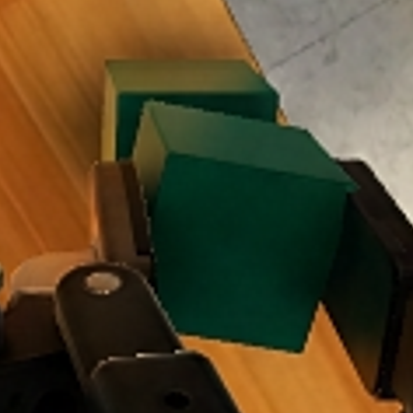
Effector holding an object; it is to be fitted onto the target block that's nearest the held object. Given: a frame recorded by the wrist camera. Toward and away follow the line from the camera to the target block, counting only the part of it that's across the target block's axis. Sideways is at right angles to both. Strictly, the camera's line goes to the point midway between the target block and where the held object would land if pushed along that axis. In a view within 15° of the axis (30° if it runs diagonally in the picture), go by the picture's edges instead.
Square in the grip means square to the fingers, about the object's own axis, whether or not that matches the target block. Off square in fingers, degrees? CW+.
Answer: +12°
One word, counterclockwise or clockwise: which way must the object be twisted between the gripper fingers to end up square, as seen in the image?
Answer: counterclockwise
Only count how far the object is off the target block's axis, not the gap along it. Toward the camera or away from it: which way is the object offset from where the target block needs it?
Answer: Away
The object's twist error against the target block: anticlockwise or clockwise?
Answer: The twist error is clockwise.
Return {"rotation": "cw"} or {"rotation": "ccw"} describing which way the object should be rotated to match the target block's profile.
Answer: {"rotation": "ccw"}
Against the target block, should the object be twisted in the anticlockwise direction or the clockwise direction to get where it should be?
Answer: anticlockwise
